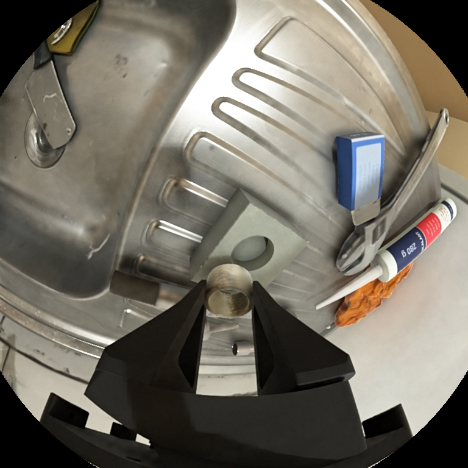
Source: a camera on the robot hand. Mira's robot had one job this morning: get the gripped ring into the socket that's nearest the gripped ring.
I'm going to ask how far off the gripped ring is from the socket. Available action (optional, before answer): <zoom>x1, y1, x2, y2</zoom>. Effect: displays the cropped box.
<zoom>170, 160, 340, 330</zoom>
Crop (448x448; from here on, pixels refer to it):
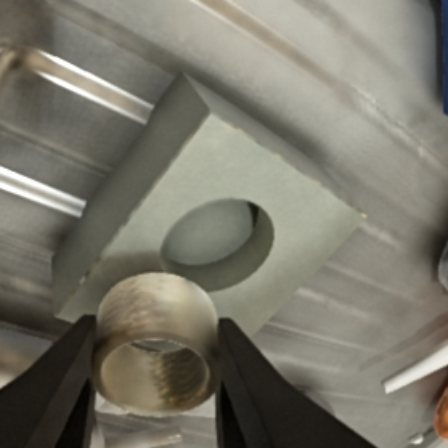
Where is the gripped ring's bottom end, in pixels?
(157, 318)
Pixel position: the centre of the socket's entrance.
(218, 248)
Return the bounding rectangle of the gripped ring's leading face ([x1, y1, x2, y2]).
[99, 271, 216, 358]
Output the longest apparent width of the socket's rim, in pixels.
120 px
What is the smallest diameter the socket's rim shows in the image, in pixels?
87 px
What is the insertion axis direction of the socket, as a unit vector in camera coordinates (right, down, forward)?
[-0.21, -0.53, 0.82]
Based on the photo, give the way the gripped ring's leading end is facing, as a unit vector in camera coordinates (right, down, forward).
[0.01, -0.46, 0.89]
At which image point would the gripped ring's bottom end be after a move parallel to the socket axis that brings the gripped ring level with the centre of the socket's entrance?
(149, 287)
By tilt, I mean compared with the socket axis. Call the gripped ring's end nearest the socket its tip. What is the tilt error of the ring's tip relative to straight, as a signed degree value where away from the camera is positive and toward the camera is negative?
+9°
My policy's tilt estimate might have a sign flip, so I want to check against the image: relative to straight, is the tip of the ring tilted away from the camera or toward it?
The tip is tilted away from the camera.
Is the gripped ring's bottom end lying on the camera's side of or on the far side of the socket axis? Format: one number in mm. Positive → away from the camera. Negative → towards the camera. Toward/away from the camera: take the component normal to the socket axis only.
4.7
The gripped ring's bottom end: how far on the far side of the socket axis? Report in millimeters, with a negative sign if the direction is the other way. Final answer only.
4.7
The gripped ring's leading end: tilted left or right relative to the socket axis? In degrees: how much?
right, 11°
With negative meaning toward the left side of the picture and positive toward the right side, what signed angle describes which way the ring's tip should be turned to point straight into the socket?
-11°
